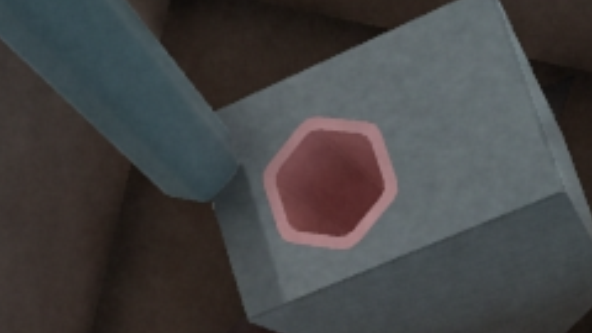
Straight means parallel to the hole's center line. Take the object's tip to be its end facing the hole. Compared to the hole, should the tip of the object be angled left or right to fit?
Right.

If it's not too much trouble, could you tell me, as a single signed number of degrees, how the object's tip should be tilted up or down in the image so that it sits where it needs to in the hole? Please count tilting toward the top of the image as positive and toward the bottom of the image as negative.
+5°

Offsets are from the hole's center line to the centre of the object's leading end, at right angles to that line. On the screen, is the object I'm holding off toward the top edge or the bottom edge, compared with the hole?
top

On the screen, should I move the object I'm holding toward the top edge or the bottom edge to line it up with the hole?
bottom

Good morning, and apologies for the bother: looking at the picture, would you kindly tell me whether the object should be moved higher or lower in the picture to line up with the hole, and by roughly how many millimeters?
Lower, by 2.5 mm

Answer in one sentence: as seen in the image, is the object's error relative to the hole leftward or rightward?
Its error is leftward.

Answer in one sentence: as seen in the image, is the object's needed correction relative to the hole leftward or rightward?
Its needed correction is rightward.

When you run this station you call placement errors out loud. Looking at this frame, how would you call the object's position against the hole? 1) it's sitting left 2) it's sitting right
1
